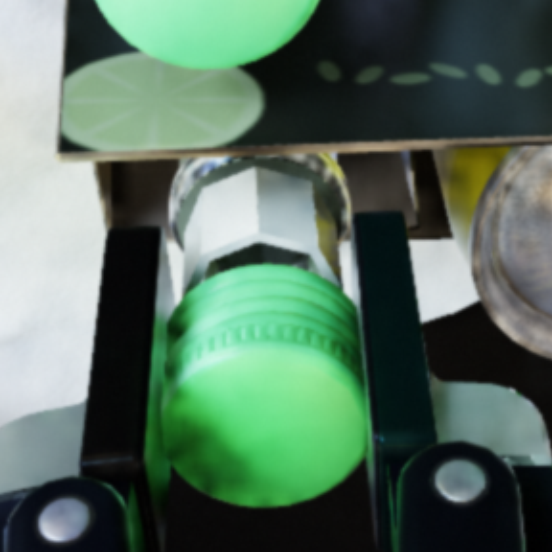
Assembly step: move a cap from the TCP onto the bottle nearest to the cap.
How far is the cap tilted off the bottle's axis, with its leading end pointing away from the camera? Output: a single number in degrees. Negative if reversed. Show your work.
Leading end at (265, 340)
10 mm back along its center line: (266, 392)
If it were straight, that would be at (267, 398)
The difference has a component of 5.5 px closer to the camera
At about 5.89 px/mm, that's 5.5 / 5.89 = 0.9 mm
Its tail end leans asin(0.9 / 10) = 5° that way, so its leading end points farther from the camera
Final answer: +5
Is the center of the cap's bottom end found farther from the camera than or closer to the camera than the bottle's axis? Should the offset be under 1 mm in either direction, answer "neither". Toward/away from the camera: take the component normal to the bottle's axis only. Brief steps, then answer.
Leading end at (265, 340), bottle at (263, 294)
Gap along the axis ≈ 4.2 mm
Pushed straight on, it lands at (264, 317)
Its miss has a component of 23.6 px farther from the camera
Scale that way ≈ 5.81 px/mm
Offset = 23.6 / 5.81 = 4.1 mm
Final answer: Farther
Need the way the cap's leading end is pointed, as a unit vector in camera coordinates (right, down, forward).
[-0.06, -0.48, 0.88]
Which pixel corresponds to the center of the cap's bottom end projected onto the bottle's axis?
(263, 316)
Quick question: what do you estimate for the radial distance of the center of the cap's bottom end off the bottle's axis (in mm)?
4.1
